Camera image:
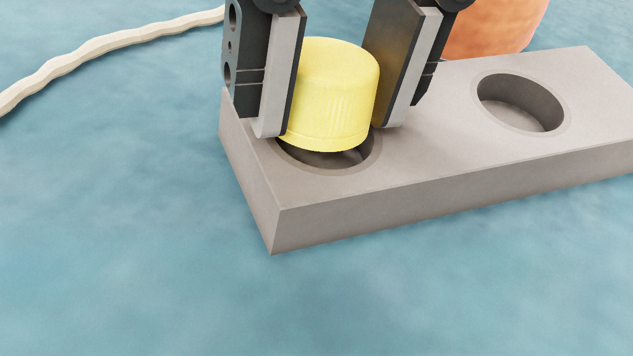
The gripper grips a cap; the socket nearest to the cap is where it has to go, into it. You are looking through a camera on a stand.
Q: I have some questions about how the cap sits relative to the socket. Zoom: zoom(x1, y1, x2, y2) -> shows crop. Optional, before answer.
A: zoom(200, 10, 440, 250)
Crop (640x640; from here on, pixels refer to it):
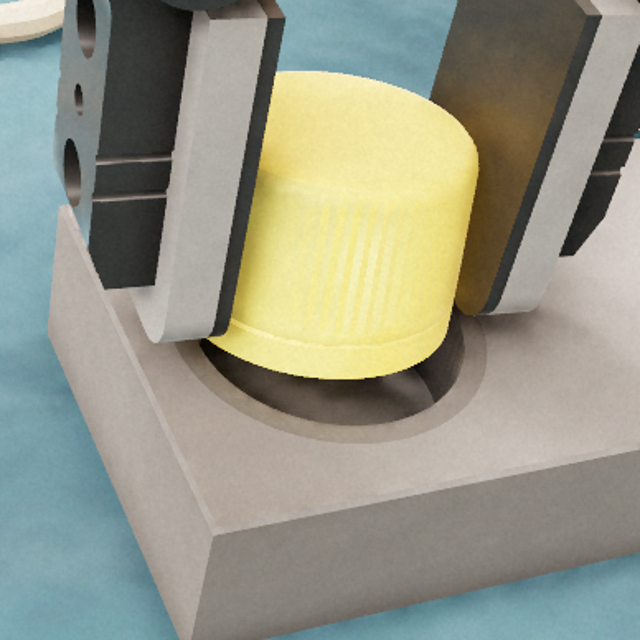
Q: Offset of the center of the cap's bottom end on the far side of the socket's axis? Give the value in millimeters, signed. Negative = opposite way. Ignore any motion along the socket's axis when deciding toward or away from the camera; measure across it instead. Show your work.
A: Bottom at (313, 300), socket at (329, 325)
Gap along the axis ≈ 3.5 mm
Pushed straight in, it lands at (307, 324)
Its miss has a component of 5.1 px towards the camera
Scale that way ≈ 6.11 px/mm
Offset = 5.1 / 6.11 = 0.8 mm
So: -0.8
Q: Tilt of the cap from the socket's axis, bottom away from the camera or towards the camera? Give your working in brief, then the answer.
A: Bottom at (313, 300)
20 mm back along its center line: (340, 129)
If it were straight, that would be at (349, 149)
The difference has a component of 18.9 px away from the camera
At about 5.89 px/mm, that's 18.9 / 5.89 = 3.2 mm
Its back end leans asin(3.2 / 20) = 9° that way, so its bottom points towards the camera
So: towards
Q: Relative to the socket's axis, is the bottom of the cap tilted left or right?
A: right
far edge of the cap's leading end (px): (331, 236)
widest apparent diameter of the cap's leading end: 273 px
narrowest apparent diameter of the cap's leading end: 141 px
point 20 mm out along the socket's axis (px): (366, 178)
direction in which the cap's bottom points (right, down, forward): [-0.14, 0.80, 0.59]
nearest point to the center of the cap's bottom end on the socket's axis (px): (335, 301)
